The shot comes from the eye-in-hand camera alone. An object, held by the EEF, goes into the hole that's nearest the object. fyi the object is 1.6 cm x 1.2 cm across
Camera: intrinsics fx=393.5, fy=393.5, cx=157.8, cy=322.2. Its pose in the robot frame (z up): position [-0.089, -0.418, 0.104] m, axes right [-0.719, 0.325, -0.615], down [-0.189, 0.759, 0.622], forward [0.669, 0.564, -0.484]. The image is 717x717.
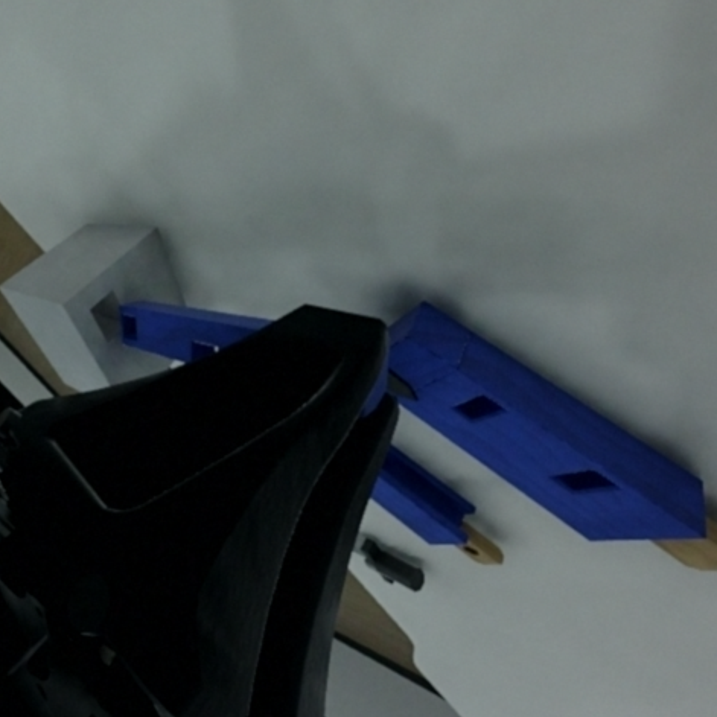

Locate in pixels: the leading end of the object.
[132, 322]
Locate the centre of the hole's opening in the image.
[110, 316]
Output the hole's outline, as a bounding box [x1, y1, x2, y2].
[89, 289, 129, 343]
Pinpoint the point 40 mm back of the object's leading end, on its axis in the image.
[206, 338]
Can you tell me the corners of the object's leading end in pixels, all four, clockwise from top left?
[118, 304], [142, 299], [145, 337], [121, 344]
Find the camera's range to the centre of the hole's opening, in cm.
15.5 cm
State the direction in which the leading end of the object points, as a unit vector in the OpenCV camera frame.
[-0.65, -0.14, 0.75]
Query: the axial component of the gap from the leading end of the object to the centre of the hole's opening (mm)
3.8 mm
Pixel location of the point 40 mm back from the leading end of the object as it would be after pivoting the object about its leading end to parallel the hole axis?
[213, 344]
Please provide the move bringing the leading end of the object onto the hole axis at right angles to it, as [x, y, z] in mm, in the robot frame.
[0.0, -6.5, 5.8]
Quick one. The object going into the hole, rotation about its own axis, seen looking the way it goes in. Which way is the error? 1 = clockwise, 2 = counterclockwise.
1
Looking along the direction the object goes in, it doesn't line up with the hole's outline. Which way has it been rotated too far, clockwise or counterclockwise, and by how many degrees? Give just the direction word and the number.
clockwise 27
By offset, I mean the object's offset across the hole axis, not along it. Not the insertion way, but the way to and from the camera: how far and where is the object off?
8.7 mm too far from the camera
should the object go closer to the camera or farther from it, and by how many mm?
closer to the camera, 8.7 mm
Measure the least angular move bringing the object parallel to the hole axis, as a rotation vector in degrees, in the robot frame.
[0, -3, -6]
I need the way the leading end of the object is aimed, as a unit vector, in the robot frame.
[0.99, 0.10, -0.04]
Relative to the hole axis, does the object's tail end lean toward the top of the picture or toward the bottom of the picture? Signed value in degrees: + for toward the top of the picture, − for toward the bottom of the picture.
2
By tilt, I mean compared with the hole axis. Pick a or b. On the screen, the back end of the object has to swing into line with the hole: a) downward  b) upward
a
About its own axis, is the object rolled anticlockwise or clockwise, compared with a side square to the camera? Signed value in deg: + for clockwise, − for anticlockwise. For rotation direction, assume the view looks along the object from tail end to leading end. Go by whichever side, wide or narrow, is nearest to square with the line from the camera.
-21
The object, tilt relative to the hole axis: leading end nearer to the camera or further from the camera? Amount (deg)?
Further, 6°
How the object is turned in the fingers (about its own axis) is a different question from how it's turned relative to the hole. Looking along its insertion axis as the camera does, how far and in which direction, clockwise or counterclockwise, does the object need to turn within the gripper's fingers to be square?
It needs to turn 27° counterclockwise in the fingers.
